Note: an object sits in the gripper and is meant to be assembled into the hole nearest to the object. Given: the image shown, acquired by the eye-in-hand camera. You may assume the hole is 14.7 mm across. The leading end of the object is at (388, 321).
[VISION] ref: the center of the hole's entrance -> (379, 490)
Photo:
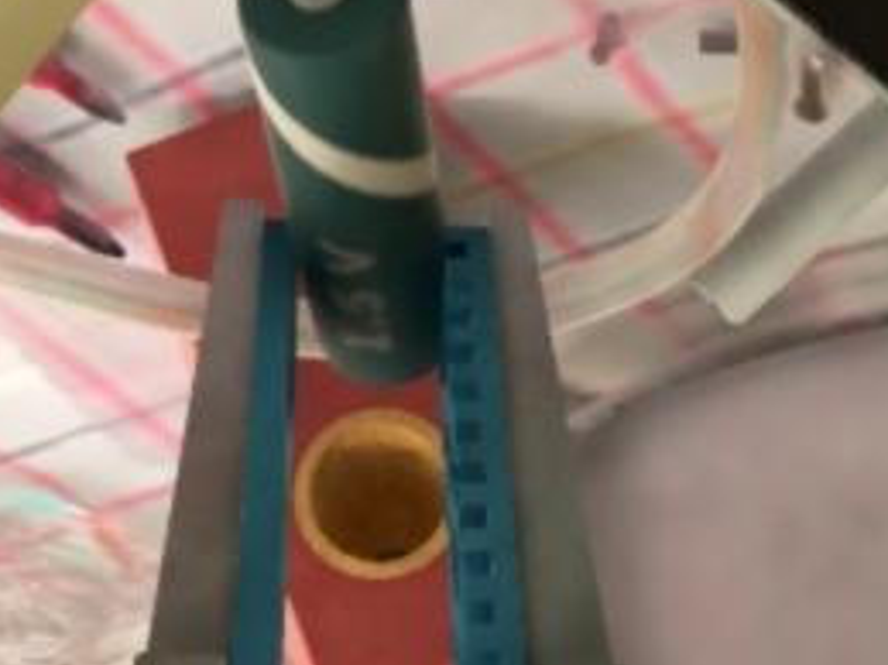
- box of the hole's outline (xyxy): [308, 422, 450, 562]
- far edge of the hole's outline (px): (367, 423)
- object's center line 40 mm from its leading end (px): (331, 41)
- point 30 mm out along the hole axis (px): (349, 333)
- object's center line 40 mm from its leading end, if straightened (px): (342, 44)
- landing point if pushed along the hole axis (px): (420, 510)
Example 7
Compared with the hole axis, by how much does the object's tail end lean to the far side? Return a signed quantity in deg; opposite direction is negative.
1
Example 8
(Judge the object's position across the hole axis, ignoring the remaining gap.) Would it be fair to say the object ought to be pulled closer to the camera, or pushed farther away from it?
pushed
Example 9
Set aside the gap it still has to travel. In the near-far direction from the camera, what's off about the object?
It's too near the camera.
